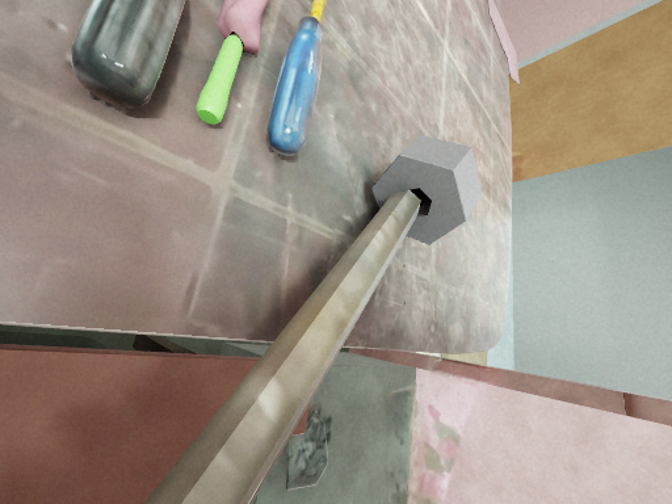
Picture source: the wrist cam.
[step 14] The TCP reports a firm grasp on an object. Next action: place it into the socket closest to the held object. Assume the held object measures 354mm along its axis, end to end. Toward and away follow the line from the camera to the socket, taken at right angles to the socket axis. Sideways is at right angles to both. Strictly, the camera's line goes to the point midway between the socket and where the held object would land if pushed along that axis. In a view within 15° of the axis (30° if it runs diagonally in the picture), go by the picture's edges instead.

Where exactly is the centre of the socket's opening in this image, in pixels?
(415, 203)

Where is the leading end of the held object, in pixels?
(406, 203)

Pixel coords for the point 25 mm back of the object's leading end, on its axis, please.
(394, 220)

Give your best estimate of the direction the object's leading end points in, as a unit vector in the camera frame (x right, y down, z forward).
[0.46, -0.54, 0.71]

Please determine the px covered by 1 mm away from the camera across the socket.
1.3

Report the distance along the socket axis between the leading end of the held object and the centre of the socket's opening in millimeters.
3 mm

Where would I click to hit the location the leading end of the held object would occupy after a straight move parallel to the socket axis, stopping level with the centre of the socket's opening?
(408, 201)

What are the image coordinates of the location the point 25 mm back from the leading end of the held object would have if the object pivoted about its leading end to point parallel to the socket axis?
(389, 221)

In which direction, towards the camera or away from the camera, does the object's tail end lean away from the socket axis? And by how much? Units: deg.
7 deg towards

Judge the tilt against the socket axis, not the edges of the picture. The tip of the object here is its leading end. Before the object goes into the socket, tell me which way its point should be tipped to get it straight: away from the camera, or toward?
Toward

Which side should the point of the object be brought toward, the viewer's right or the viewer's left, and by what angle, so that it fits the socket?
The viewer's right, 4°

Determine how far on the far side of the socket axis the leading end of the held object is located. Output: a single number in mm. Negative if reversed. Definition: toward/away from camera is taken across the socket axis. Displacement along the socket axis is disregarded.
2

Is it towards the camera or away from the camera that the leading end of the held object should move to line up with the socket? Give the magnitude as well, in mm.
2 mm towards

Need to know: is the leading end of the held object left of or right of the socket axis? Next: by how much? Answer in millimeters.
5 mm left

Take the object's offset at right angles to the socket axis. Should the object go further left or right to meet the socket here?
right
